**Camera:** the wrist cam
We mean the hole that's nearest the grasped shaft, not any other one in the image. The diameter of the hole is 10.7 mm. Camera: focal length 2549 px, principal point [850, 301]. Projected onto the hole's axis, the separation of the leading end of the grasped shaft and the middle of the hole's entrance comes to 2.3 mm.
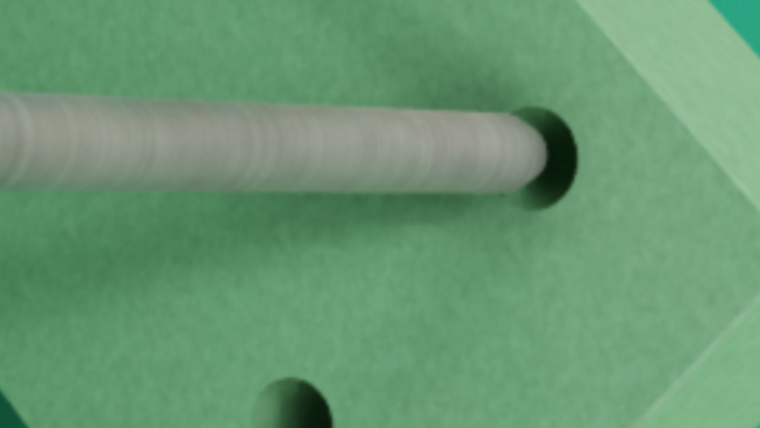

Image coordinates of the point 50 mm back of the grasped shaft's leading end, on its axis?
[155, 145]
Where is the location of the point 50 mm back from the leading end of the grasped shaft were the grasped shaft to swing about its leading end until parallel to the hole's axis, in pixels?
[223, 143]
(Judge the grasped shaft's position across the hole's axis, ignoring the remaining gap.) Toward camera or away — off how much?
1 mm toward the camera.
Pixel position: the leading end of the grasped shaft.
[526, 153]
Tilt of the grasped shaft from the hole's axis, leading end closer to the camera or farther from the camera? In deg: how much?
closer, 9°
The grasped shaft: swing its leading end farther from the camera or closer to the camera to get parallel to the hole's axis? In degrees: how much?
farther, 9°
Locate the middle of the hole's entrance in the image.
[531, 158]
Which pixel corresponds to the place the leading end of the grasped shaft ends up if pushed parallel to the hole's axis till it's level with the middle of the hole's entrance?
[537, 154]
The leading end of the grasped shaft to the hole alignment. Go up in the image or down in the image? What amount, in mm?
0 mm
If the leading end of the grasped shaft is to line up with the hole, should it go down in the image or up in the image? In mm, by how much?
0 mm
